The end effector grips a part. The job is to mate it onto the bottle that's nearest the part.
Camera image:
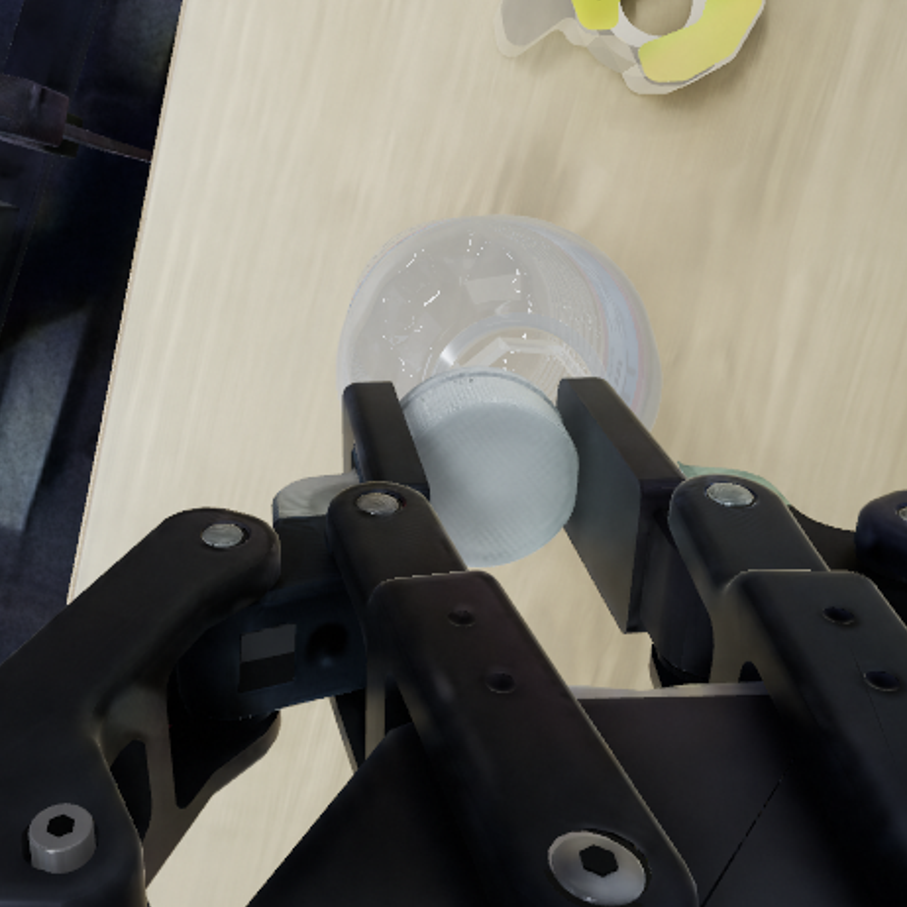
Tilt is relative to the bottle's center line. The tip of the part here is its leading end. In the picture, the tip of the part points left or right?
left
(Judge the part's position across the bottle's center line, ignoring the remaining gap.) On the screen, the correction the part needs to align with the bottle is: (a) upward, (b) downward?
(a) upward
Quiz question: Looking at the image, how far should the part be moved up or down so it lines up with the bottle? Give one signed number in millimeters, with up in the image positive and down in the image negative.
+5.0 mm
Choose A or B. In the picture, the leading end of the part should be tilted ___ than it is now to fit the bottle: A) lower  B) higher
A
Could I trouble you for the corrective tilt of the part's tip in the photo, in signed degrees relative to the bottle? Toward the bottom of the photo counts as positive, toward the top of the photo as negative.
+13°
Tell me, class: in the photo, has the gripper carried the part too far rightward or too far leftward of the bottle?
It has carried it too far leftward.
